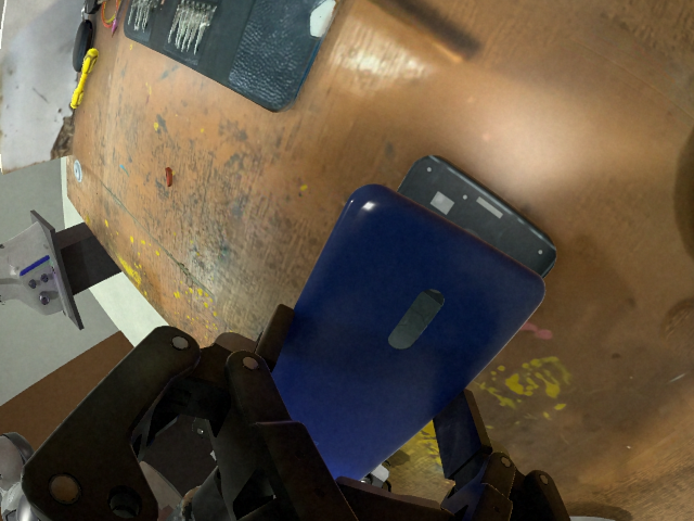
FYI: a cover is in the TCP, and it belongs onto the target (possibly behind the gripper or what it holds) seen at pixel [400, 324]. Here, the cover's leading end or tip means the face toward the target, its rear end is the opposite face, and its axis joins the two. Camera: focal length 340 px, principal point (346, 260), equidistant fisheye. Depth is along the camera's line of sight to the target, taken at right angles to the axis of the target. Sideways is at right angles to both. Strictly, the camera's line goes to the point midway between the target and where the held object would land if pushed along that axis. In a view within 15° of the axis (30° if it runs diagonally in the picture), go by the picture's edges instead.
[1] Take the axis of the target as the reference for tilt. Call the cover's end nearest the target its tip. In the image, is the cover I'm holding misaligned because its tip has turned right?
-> No
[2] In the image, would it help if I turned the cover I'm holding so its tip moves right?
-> Yes
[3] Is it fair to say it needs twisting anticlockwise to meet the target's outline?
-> No
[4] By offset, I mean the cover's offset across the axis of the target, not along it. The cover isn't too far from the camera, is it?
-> Yes, it is.
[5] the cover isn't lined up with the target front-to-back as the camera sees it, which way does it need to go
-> forward, toward the camera
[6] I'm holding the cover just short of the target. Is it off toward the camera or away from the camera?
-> It's off away from the camera.
